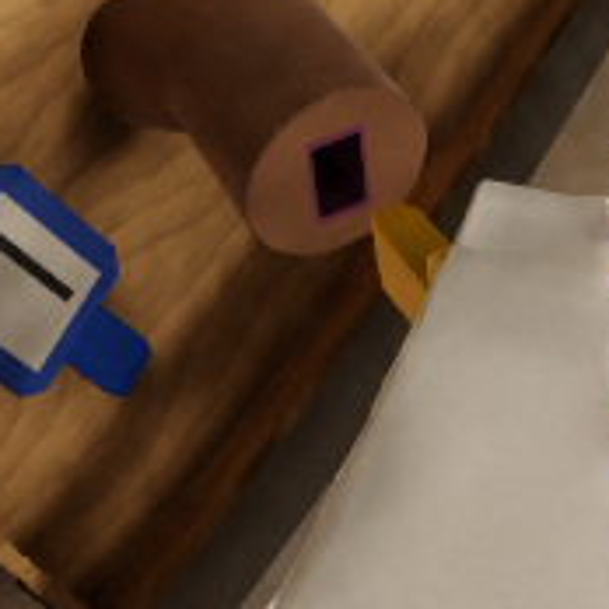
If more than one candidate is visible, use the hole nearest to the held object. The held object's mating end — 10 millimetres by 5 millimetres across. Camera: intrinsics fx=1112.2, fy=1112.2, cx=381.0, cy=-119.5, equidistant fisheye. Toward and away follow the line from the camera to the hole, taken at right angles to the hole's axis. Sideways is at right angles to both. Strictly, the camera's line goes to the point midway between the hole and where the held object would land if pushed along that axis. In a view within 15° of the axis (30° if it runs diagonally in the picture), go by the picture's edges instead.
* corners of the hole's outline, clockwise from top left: [311, 151], [359, 130], [366, 199], [320, 219]
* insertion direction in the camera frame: [-0.50, -0.40, 0.77]
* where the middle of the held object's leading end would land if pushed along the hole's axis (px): [315, 145]
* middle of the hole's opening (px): [339, 176]
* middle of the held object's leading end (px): [386, 232]
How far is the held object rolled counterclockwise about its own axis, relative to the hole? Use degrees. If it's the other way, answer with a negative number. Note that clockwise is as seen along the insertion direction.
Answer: +2.3
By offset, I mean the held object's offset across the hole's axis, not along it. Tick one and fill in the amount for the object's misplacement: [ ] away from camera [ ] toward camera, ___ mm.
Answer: Toward camera, 6.7 mm
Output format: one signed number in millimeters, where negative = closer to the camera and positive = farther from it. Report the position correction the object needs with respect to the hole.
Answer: 6.7
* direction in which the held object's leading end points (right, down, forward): [-0.50, -0.39, 0.78]
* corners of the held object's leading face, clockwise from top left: [364, 211], [399, 194], [406, 252], [373, 268]
